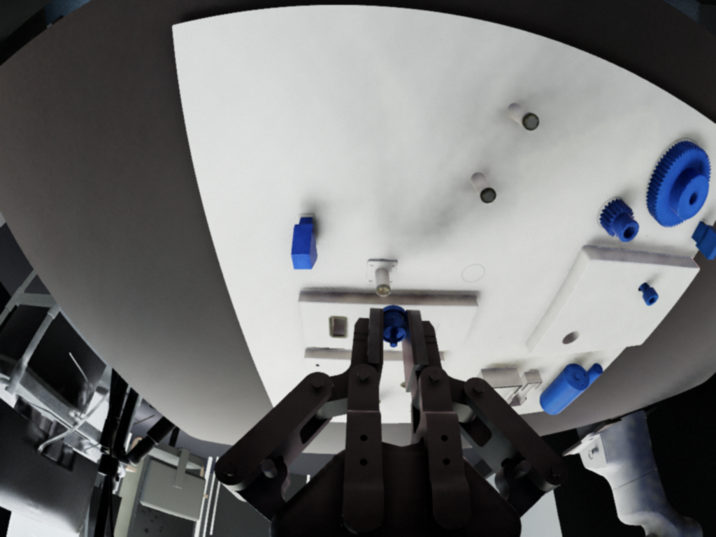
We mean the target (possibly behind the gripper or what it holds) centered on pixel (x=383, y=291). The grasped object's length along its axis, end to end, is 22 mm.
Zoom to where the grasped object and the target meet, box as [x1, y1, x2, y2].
[360, 260, 470, 370]
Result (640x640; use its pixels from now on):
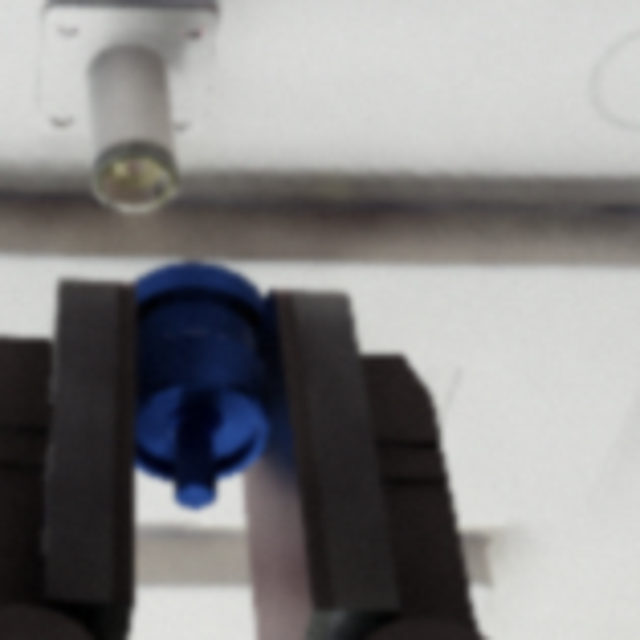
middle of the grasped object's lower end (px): (191, 313)
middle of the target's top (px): (136, 183)
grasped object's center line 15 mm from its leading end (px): (195, 435)
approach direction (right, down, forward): [0.01, -0.67, 0.75]
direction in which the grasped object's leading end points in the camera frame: [0.05, -0.59, 0.81]
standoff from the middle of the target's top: 14 mm
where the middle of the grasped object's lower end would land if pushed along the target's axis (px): (182, 202)
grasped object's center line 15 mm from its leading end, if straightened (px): (201, 446)
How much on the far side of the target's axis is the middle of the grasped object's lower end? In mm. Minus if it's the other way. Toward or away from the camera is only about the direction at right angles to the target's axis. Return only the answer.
3
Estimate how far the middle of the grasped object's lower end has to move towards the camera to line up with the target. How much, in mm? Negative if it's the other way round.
3
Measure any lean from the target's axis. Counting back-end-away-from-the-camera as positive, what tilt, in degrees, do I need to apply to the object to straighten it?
6 degrees
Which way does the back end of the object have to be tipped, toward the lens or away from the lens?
Away from the lens
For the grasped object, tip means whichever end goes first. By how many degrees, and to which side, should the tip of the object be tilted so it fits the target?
2° to the left
